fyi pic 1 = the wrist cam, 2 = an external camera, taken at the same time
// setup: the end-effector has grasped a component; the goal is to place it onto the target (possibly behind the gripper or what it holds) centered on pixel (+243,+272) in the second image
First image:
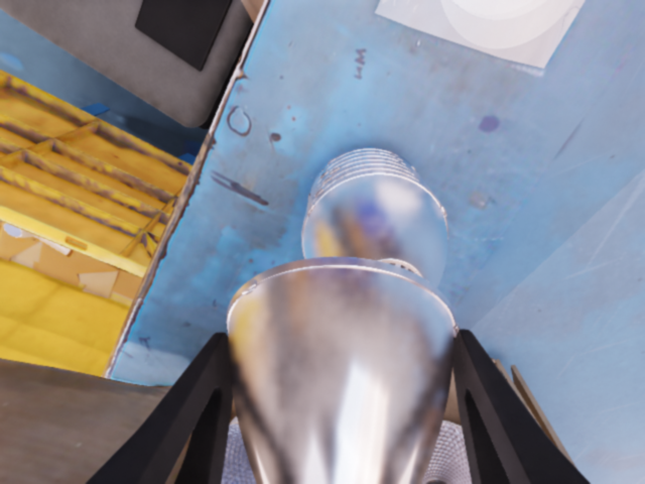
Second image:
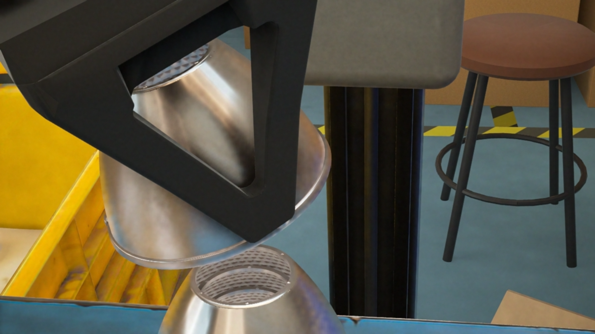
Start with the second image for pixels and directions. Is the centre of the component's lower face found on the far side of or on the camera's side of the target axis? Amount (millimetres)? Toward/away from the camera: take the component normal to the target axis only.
far side, 17 mm
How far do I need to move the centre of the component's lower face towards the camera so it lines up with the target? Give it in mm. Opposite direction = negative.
17
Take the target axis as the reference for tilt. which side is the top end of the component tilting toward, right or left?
left
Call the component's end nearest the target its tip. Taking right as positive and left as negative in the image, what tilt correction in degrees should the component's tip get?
-16°
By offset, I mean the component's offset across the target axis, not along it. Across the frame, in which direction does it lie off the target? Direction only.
left
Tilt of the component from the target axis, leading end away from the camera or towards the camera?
away
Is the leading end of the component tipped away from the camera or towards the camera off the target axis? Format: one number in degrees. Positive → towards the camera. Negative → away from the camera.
-4
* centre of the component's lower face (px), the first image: (339, 333)
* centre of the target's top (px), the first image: (384, 295)
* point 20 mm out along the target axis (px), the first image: (392, 333)
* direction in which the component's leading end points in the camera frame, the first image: [0.05, -0.69, 0.72]
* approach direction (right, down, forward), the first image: [0.04, -0.46, 0.89]
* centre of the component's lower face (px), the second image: (219, 187)
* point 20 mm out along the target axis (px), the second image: (237, 216)
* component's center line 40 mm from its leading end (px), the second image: (167, 75)
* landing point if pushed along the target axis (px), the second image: (225, 244)
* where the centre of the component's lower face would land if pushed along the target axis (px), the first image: (338, 294)
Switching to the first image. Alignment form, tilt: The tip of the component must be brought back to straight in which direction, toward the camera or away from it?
The tip must be brought back 16° away from the camera.
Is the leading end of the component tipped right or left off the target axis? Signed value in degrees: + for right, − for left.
3
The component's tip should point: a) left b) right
a
